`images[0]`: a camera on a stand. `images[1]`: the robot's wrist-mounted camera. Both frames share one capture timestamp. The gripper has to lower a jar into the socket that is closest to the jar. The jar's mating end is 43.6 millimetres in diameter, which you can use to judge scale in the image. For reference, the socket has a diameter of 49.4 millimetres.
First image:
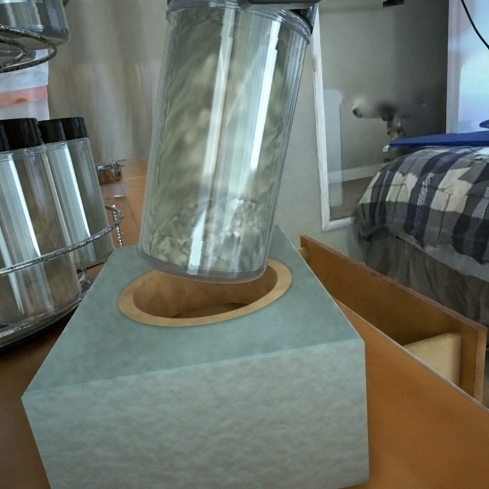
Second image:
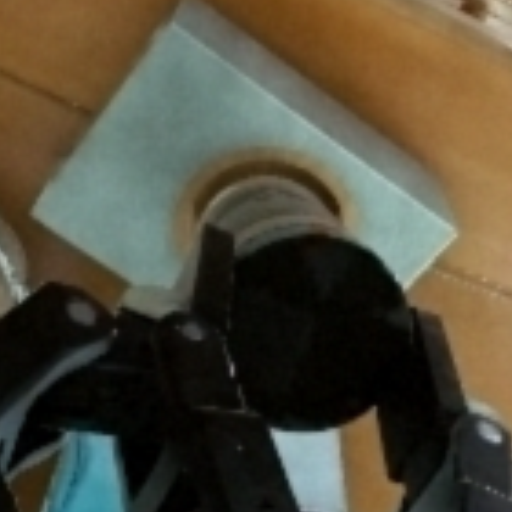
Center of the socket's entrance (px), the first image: (205, 283)
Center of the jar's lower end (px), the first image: (201, 264)
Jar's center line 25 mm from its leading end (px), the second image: (273, 264)
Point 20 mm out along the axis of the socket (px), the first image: (197, 227)
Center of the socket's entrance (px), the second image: (265, 232)
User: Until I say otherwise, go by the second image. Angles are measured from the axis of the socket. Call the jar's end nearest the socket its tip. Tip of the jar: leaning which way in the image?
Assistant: Left
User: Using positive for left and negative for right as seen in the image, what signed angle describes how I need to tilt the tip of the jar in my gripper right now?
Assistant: -6°
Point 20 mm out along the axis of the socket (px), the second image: (264, 264)
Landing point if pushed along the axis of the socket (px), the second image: (264, 233)
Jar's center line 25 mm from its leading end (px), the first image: (212, 191)
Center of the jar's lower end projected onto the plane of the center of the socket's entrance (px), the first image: (204, 284)
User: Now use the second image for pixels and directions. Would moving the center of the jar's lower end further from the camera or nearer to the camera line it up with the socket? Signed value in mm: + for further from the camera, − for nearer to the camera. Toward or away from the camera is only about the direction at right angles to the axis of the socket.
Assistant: -0.5
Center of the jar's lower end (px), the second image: (264, 244)
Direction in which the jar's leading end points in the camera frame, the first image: [-0.17, 0.97, 0.19]
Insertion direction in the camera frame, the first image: [0.12, 0.95, 0.30]
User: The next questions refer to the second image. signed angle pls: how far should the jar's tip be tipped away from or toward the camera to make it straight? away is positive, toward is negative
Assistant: -17°
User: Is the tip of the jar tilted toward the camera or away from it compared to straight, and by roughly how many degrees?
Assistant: Away from the camera, 17°
